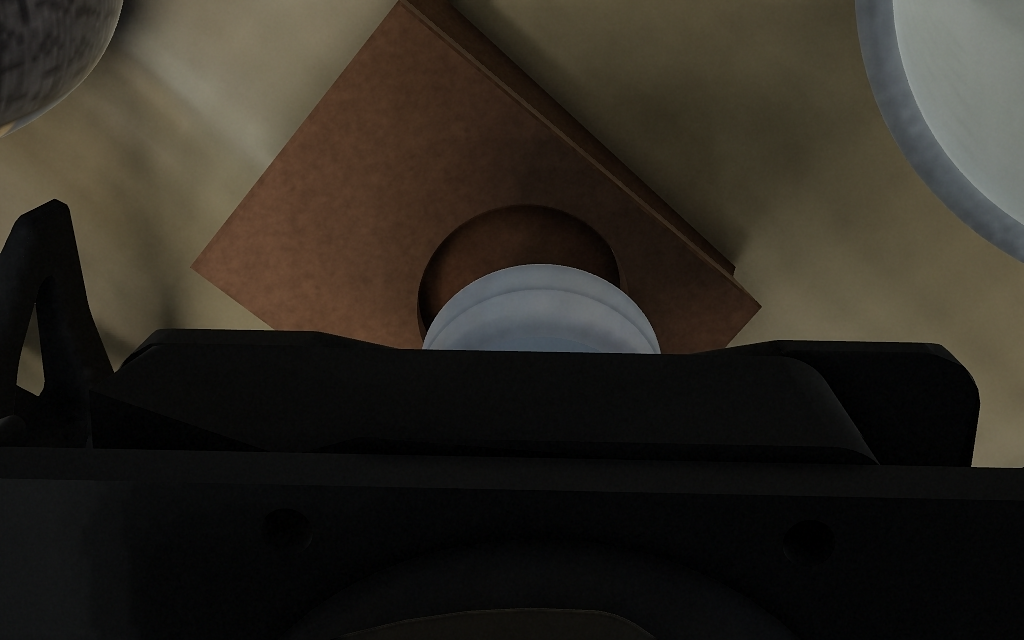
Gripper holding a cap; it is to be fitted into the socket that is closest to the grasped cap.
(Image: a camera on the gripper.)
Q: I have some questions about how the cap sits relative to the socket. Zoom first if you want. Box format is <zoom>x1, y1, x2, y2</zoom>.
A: <zoom>280, 150, 710, 580</zoom>
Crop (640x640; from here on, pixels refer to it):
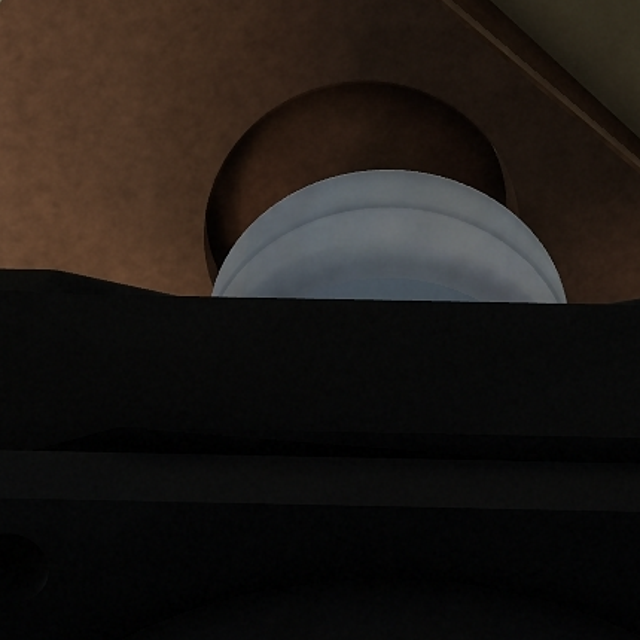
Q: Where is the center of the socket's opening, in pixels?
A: (362, 236)
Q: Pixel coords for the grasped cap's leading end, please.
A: (387, 331)
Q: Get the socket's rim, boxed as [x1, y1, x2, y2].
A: [204, 81, 519, 384]
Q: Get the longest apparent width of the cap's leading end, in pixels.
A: 359
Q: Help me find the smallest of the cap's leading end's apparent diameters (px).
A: 312
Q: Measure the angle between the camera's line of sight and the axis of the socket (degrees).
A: 16.6
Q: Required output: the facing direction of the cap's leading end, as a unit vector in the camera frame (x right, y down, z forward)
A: [0.02, -0.45, 0.89]
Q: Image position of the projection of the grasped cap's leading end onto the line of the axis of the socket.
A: (385, 329)
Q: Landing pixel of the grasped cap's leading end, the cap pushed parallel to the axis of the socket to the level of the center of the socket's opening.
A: (364, 238)
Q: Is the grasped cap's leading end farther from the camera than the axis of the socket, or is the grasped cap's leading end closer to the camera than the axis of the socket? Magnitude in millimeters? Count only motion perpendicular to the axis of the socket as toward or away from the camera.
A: 0.3 mm farther
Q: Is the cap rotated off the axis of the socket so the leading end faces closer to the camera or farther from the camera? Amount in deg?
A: 8.9° closer
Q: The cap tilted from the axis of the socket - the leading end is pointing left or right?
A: right
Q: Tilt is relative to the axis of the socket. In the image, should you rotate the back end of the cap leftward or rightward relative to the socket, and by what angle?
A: Rightward, 6.9°
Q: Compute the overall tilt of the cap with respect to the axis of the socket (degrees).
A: 11.2
